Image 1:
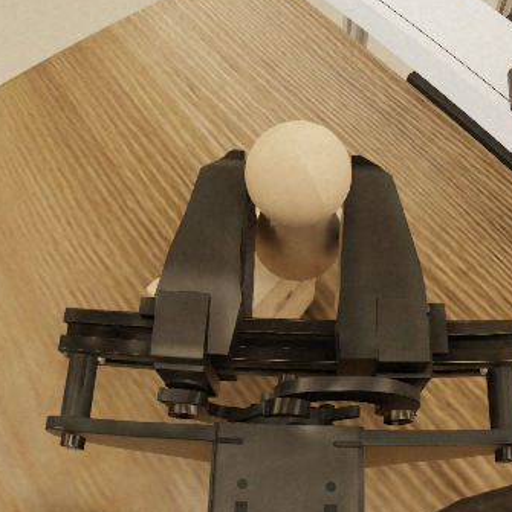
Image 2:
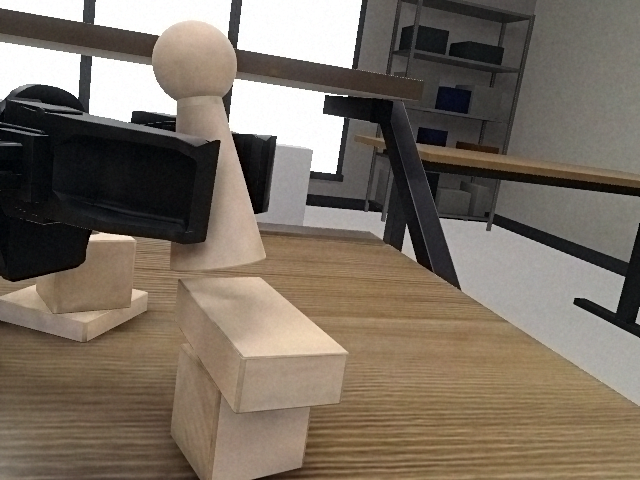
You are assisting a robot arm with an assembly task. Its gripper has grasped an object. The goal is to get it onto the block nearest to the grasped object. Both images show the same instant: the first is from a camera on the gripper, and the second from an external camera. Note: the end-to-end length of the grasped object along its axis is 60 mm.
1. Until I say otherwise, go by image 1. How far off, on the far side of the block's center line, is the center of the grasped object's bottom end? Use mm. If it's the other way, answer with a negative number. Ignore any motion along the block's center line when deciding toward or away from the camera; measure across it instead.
-5.7

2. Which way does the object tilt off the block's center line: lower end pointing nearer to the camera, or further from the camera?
Further

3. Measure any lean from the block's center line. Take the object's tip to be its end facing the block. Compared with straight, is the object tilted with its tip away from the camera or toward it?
It's tilted with its tip away from the camera.
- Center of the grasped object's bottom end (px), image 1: (298, 237)
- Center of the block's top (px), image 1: (249, 248)
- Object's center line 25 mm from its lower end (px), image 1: (298, 211)
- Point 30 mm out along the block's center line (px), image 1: (242, 193)
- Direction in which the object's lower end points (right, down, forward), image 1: [-0.02, 0.30, 0.95]
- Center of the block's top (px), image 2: (253, 310)
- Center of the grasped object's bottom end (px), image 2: (218, 263)
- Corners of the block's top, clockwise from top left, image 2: (176, 277), (260, 277), (351, 352), (243, 359)
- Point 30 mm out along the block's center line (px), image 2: (267, 205)
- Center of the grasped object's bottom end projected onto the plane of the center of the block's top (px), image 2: (212, 319)
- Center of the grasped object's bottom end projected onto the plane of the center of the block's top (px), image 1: (297, 262)

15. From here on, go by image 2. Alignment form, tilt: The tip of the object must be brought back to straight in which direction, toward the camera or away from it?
The tip must be brought back 7° away from the camera.

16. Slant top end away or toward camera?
toward

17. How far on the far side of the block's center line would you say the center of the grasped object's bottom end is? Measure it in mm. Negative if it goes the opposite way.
-10.5

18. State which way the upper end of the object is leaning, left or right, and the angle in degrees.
Left, 13 degrees

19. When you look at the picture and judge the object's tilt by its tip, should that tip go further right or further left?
The tip should go further left.
